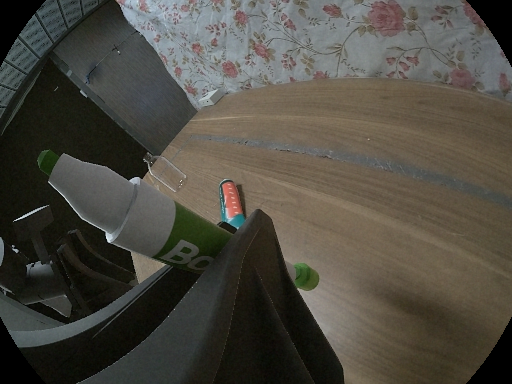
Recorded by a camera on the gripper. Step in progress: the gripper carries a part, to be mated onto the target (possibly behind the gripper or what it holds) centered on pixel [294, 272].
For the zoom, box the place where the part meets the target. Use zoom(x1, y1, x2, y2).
zoom(210, 220, 310, 320)
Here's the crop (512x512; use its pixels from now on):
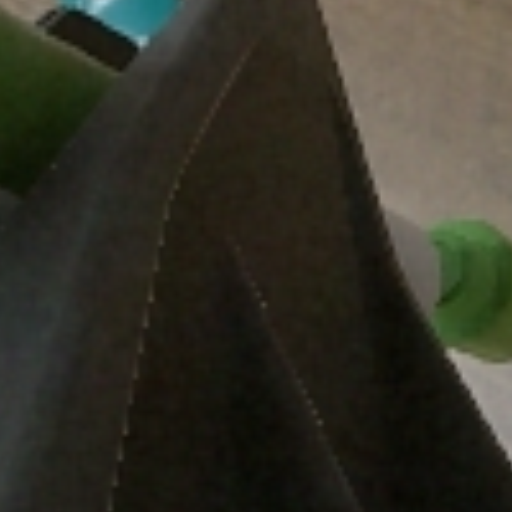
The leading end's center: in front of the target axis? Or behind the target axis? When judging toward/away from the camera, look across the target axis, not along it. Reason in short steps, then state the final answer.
Leading end at (372, 284), target at (435, 269)
Gap along the axis ≈ 10.9 mm
Pushed straight on, it lands at (409, 301)
Its miss has a component of 8.1 px away from the viewer
Scale that way ≈ 7.3 px/mm
Offset = 8.1 / 7.3 = 1.1 mm
Answer: Behind
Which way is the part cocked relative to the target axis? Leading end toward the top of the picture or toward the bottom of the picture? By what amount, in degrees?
3° up
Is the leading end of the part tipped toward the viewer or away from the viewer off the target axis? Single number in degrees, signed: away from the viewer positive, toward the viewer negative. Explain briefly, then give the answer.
Leading end at (372, 284)
50 mm back along its center line: (89, 190)
If it were straight, that would be at (87, 145)
The difference has a component of 22.9 px toward the viewer
At about 9.62 px/mm, that's 22.9 / 9.62 = 2.4 mm
Its rear end leans asin(2.4 / 50) = 3° that way, so its leading end points away from the viewer
Answer: 3
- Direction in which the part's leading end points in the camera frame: [0.52, 0.48, 0.71]
